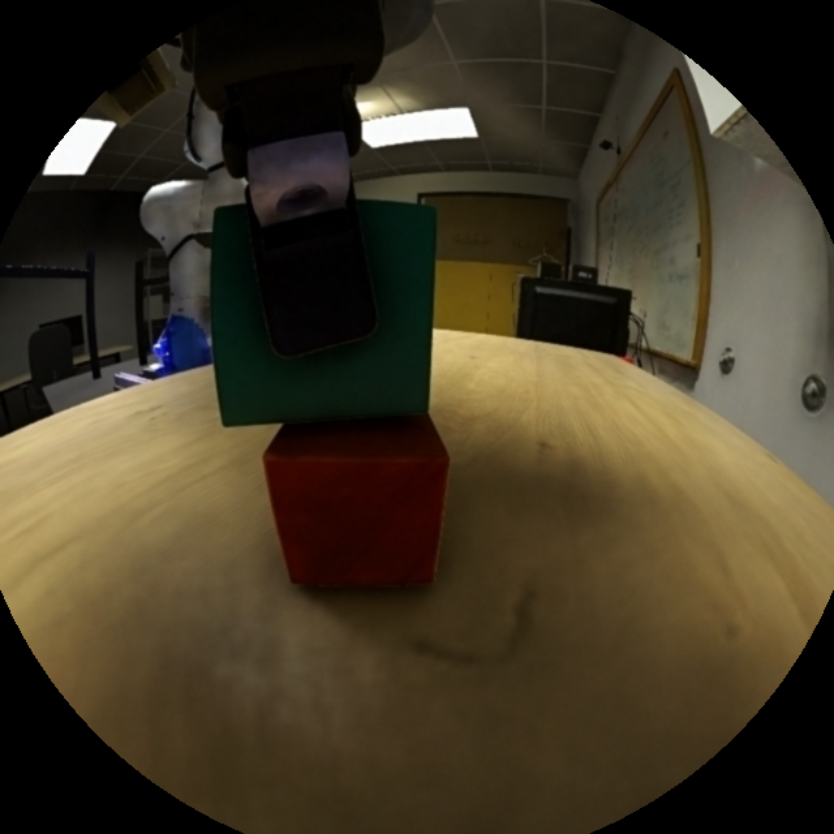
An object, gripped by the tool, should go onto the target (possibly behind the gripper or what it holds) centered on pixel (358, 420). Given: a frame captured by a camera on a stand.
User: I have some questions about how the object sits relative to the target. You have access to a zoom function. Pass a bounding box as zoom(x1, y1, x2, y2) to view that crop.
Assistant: zoom(150, 70, 580, 500)
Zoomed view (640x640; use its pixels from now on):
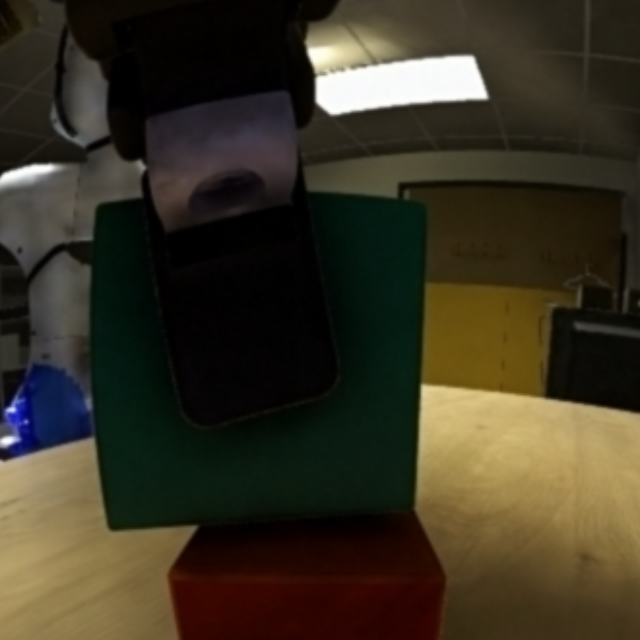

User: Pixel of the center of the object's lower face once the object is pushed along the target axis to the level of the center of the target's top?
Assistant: (261, 488)

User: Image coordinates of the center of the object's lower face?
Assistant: (260, 481)

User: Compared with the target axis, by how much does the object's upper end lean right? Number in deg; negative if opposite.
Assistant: -1

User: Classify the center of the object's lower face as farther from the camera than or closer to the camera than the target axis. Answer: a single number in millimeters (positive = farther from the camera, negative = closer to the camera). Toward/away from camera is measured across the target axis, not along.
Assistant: 19.1

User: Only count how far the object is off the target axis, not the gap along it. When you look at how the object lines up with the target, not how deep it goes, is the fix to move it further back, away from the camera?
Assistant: No

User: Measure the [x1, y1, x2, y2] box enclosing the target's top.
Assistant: [160, 486, 451, 573]

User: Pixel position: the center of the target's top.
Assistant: (310, 520)

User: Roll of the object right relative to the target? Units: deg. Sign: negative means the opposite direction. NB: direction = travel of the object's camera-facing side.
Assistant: 9

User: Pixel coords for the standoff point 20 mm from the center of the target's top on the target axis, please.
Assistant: (310, 400)

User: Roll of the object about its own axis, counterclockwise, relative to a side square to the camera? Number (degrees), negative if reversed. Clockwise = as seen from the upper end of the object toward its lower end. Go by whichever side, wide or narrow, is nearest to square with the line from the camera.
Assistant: -1

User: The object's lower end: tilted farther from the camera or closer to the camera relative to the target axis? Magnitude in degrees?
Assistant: 1° closer

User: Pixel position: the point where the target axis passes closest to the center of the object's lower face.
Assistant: (310, 511)

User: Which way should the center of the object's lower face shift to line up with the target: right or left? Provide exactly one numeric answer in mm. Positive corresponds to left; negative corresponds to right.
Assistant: -9.0

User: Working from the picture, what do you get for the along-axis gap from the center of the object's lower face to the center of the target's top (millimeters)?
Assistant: 1.6

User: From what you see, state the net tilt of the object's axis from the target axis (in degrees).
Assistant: 2
